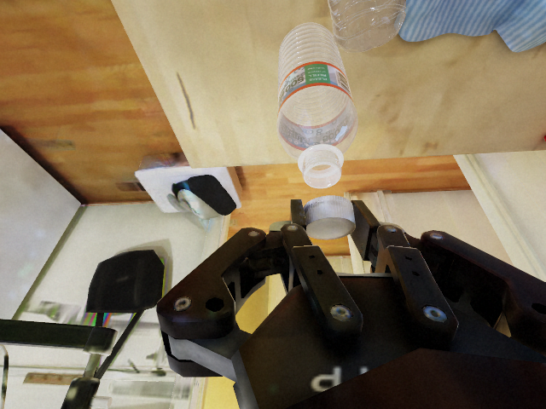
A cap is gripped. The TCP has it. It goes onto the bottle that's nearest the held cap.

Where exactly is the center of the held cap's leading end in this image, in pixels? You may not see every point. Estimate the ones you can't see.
[327, 208]

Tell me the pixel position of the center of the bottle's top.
[322, 176]

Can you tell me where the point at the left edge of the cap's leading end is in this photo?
[302, 211]

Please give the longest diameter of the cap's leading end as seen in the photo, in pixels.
50 px

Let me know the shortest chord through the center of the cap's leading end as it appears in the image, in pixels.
25 px

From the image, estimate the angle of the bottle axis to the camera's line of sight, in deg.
47°

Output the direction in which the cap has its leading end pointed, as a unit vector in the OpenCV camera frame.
[0.01, -0.84, 0.54]

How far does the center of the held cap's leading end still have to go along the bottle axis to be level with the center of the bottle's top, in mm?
26.9 mm

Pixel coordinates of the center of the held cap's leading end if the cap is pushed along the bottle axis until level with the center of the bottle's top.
[323, 177]

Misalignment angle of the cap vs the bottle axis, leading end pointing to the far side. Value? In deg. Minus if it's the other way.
-5

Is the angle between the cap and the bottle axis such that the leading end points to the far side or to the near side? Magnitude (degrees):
near side, 5°

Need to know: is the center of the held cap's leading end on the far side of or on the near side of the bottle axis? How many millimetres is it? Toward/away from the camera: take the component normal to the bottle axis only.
far side, 0.6 mm
